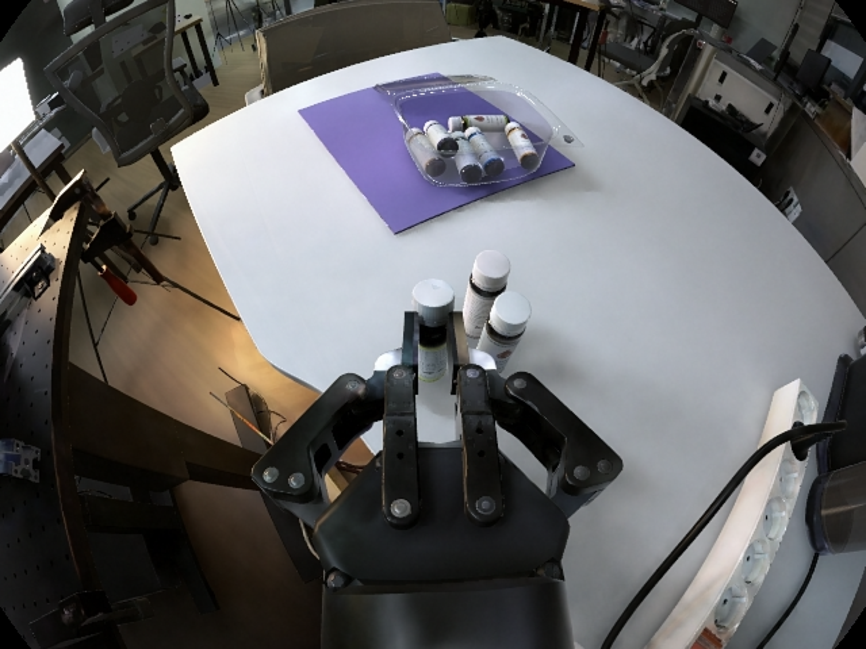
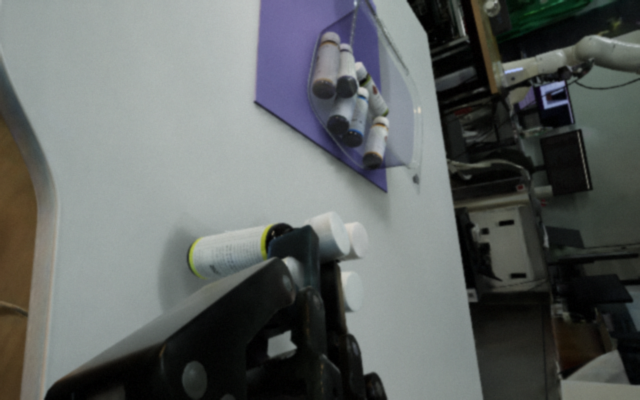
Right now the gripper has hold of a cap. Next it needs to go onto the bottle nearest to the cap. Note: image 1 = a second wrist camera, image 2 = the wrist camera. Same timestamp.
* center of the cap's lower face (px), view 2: [314, 242]
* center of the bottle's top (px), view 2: [299, 244]
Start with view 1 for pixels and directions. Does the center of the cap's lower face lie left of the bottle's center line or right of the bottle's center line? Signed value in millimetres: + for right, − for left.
+0.2
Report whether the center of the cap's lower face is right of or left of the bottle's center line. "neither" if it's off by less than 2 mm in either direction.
neither
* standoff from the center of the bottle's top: 8.1 mm
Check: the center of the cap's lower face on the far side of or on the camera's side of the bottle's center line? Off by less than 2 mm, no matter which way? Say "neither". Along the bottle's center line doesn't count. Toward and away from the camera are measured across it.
neither
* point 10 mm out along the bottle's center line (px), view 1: [432, 310]
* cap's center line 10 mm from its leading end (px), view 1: [433, 297]
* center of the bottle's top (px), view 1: [431, 320]
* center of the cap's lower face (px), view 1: [432, 311]
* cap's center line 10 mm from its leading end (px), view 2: [333, 235]
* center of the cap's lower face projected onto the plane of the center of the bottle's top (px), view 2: [300, 244]
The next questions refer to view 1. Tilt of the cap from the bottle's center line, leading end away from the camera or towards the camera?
towards
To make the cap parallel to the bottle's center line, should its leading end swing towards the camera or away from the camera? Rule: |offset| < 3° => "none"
away
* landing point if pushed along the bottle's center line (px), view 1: [432, 319]
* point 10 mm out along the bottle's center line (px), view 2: [316, 241]
